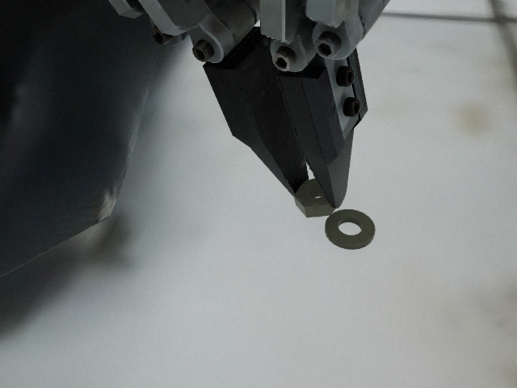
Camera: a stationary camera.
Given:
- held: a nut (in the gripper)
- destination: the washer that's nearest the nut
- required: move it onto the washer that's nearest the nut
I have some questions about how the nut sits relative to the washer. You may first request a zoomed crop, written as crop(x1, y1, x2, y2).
crop(250, 160, 450, 360)
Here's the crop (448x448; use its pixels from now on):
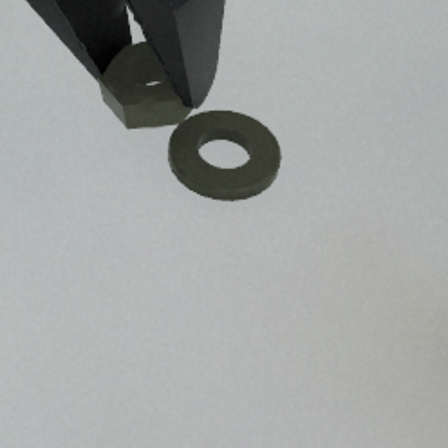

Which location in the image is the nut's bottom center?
[155, 99]

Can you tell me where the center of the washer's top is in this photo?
[224, 148]

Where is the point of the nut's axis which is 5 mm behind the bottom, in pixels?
[150, 74]

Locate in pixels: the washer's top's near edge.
[221, 190]

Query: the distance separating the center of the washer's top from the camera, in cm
18.5 cm

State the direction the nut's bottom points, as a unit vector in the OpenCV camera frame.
[0.23, 0.75, 0.63]

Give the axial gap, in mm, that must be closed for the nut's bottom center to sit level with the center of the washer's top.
7.6 mm

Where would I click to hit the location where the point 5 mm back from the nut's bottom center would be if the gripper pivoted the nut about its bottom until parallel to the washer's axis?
[157, 75]

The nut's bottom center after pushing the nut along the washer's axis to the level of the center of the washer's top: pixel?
[153, 133]

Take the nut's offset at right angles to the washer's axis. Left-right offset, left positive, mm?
11.3 mm

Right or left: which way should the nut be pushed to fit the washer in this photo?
It should be pushed to the right.

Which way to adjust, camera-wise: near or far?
Near.

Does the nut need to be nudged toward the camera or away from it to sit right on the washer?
Toward it

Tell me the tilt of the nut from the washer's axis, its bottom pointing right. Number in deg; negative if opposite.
+12

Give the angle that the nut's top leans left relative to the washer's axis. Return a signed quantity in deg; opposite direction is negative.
+12
